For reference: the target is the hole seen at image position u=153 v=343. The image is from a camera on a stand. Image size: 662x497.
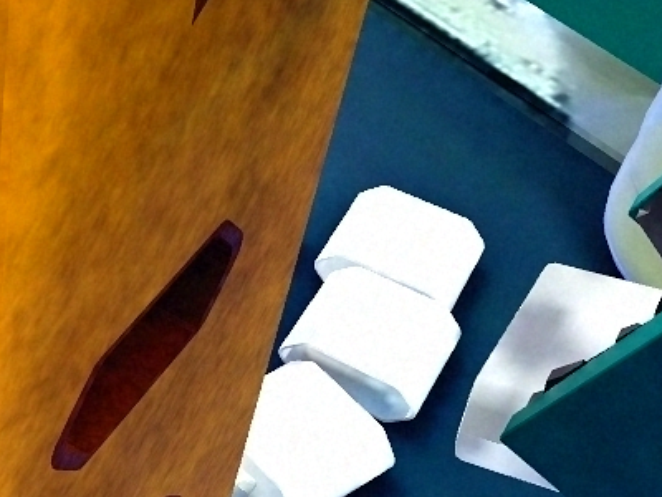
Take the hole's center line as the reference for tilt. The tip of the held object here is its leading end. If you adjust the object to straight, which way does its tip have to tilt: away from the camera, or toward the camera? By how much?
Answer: Toward the camera, 10 degrees
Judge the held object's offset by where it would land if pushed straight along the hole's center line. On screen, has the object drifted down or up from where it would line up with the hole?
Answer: Up
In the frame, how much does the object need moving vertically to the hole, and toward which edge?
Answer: 18.3 mm, toward the bottom edge
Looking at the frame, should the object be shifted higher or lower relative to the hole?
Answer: Lower
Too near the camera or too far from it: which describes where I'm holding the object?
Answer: Too far from it.
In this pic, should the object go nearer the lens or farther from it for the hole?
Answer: Nearer
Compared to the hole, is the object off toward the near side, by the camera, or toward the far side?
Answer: Toward the far side, 14.8 mm.
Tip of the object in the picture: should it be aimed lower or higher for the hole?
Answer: higher
